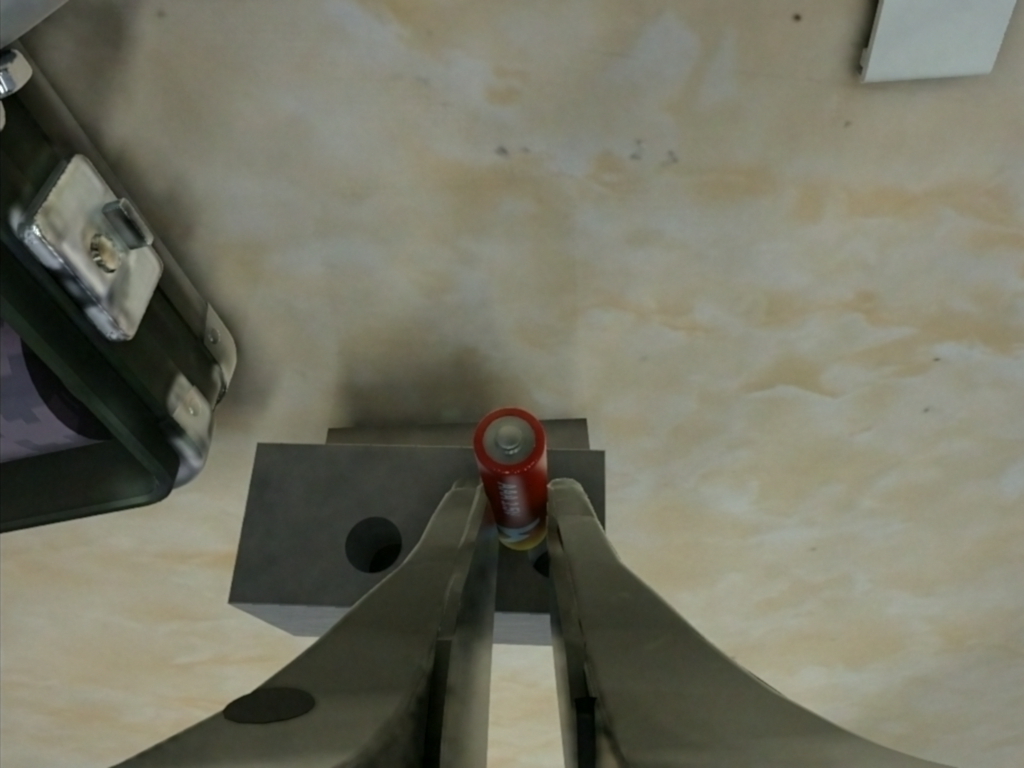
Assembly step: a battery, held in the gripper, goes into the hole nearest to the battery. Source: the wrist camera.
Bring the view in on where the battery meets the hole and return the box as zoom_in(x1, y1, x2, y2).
zoom_in(400, 410, 590, 600)
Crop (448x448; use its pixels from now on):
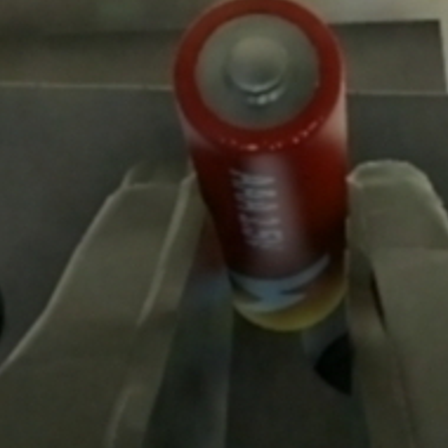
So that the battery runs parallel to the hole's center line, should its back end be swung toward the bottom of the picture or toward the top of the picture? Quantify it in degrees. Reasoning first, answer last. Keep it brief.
Leading end at [286, 269]
30 mm back along its center line: [267, 143]
If it were straight, that would be at [266, 146]
The difference has a component of 2.9 px toward the top of the picture
At about 14.58 px/mm, that's 2.9 / 14.58 = 0.2 mm
Its back end leans asin(0.2 / 30) = 0° that way
Answer: 0°
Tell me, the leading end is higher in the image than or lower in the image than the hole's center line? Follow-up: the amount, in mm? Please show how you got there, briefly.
Leading end at [286, 269], hole at [370, 330]
Gap along the axis ≈ 9.7 mm
Pushed straight in, it lands at [291, 299]
Its miss has a component of 31.7 px toward the top of the picture
Scale that way ≈ 11.85 px/mm
Offset = 31.7 / 11.85 = 2.7 mm
Answer: Higher, 2.7 mm
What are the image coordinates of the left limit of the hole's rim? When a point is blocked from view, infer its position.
[301, 331]
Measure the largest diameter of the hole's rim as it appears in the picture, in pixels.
138 px
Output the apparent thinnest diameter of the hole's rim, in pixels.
135 px
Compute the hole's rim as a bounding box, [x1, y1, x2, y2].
[302, 263, 439, 399]
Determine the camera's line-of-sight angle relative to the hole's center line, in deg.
13°
